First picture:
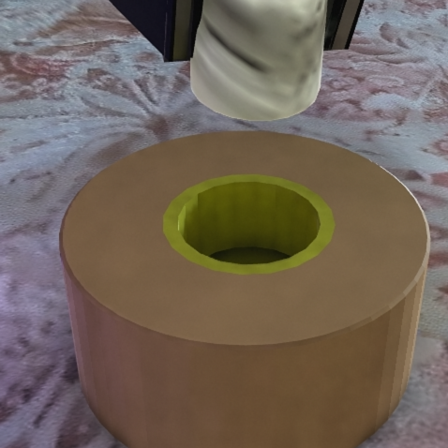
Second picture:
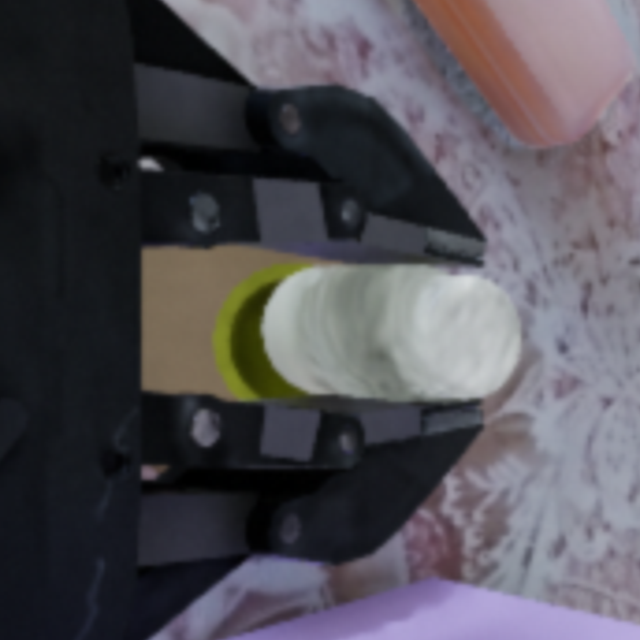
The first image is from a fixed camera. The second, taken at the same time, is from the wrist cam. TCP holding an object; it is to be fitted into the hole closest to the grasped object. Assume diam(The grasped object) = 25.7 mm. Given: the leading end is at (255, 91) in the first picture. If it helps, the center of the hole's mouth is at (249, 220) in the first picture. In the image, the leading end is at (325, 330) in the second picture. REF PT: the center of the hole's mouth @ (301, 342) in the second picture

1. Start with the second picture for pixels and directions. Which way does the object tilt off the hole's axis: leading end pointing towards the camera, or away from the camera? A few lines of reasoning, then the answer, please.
Leading end at (325, 330)
30 mm back along its center line: (425, 335)
If it were straight, that would be at (420, 337)
The difference has a component of 5.0 px away from the camera
At about 4.87 px/mm, that's 5.0 / 4.87 = 1.0 mm
Its back end leans asin(1.0 / 30) = 2° that way, so its leading end points towards the camera
Final answer: Towards
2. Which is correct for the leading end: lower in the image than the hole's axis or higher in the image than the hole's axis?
Higher
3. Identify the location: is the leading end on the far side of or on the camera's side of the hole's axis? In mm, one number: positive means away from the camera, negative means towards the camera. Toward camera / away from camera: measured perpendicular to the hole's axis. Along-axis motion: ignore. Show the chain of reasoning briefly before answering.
The second picture: leading end at (325, 330), hole at (301, 342)
The first picture: leading end at (255, 91), hole at (249, 220)
Let g be the gap along the axis, d the offset away from the second picture's camera, and s the offset downward in the second picture
s ≈ -3.0 mm
In the second picture it looks 3.9 mm out along the axis: 0.49 g + 0.87 d + 0.01 s = 3.9
In the first picture it looks 26.1 mm out along the axis: 0.81 g - 0.57 d - 0.12 s = 26.1
Solving: g = 25.0 mm, d = -9.6 mm
Final answer: -9.6
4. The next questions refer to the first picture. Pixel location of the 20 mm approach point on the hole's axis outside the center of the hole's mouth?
(250, 137)
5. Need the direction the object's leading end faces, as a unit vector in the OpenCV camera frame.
[-0.10, 0.79, 0.61]
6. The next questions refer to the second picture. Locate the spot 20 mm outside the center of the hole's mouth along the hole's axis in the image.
(354, 347)
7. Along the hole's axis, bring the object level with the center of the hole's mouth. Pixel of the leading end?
(257, 326)
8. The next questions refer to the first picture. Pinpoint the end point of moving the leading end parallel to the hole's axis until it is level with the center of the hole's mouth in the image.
(254, 194)
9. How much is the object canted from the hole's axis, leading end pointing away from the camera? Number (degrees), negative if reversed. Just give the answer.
2
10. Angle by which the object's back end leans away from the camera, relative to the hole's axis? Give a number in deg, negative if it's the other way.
-2
